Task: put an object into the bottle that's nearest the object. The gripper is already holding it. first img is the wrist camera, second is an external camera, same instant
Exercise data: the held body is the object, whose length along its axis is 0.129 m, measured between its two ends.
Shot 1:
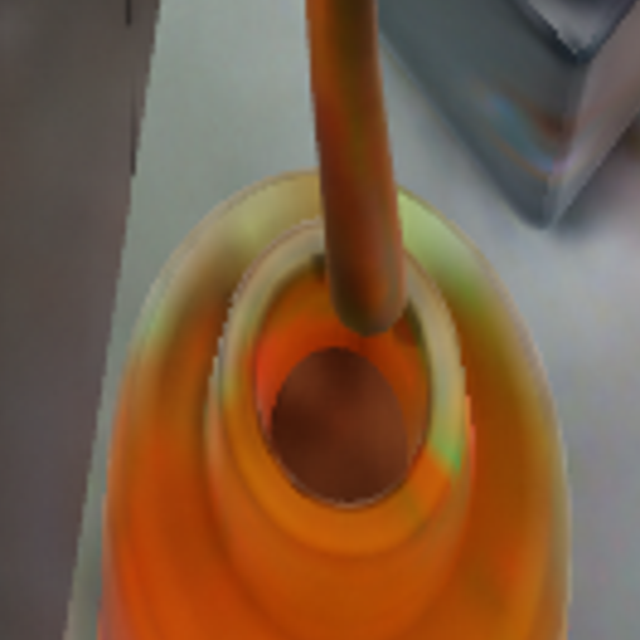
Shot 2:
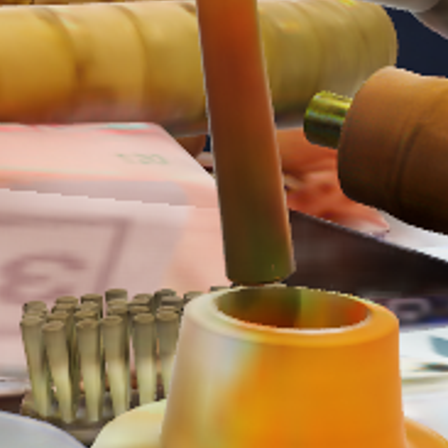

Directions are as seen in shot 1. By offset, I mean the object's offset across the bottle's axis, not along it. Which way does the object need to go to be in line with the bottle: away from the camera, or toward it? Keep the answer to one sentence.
It needs to go toward the camera.
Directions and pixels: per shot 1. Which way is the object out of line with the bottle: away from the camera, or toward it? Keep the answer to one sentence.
It is out of line away from the camera.
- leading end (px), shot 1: (367, 291)
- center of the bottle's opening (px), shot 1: (342, 374)
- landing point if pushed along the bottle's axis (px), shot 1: (367, 297)
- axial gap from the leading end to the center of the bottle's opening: 1.2 mm
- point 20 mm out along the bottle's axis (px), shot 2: (307, 103)
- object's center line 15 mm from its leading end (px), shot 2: (251, 130)
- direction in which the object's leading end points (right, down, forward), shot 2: [0.05, 0.99, 0.16]
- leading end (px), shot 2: (260, 281)
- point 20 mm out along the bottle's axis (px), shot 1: (347, 272)
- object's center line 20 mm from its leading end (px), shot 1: (374, 141)
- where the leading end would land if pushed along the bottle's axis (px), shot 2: (259, 293)
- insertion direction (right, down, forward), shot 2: [-0.07, 0.97, 0.23]
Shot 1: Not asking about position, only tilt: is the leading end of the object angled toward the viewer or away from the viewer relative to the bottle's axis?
toward
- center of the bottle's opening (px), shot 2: (292, 307)
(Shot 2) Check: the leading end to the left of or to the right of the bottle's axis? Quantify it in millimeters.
3.3 mm left
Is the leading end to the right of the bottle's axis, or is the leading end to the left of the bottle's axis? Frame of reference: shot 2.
left
